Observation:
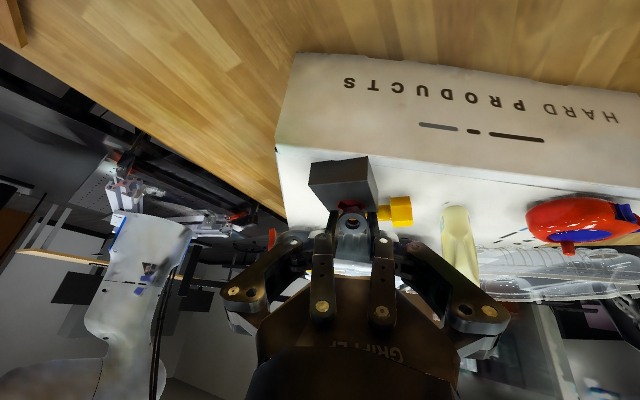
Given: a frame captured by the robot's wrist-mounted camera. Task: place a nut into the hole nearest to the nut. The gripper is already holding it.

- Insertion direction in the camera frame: [0.11, -0.90, 0.43]
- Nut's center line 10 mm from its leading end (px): [352, 222]
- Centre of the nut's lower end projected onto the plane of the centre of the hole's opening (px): [353, 208]

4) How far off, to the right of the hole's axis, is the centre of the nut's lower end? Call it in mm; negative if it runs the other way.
2.0

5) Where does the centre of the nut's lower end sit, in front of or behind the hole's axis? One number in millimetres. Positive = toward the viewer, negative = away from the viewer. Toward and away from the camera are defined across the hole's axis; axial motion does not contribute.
-3.1

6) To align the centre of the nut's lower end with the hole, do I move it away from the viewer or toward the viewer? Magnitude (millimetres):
3.1 mm toward
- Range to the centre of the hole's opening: 20.0 cm

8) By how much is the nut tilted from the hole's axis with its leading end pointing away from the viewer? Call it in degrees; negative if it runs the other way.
27

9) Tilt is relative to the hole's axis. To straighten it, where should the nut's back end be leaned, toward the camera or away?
It should be leaned away from the camera.
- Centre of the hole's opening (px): [350, 206]
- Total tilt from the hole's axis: 27°
